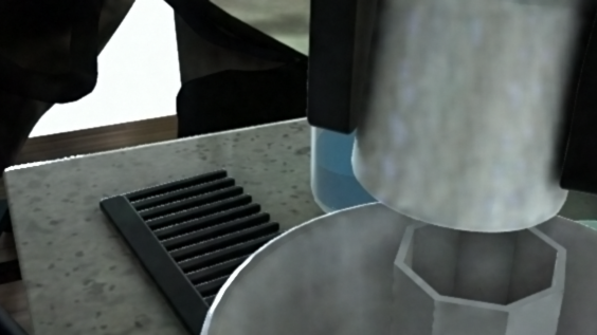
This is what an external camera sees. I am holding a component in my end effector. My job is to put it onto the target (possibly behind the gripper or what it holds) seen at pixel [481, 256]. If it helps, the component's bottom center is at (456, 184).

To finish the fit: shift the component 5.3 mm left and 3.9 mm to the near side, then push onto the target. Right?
No. That move goes the wrong way. Tilt the component's tail end 5° left and 6° to the near side, pivoting on its bottom. Shift the component 5.3 mm right and 3.9 mm to the near side. Then push it straight on.

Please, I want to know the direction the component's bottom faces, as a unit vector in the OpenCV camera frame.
[-0.13, 0.87, 0.47]

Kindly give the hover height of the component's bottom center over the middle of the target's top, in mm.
10.7

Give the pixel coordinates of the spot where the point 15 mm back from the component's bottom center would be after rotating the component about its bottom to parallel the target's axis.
(464, 99)

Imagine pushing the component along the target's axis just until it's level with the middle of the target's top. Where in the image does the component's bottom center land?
(451, 239)
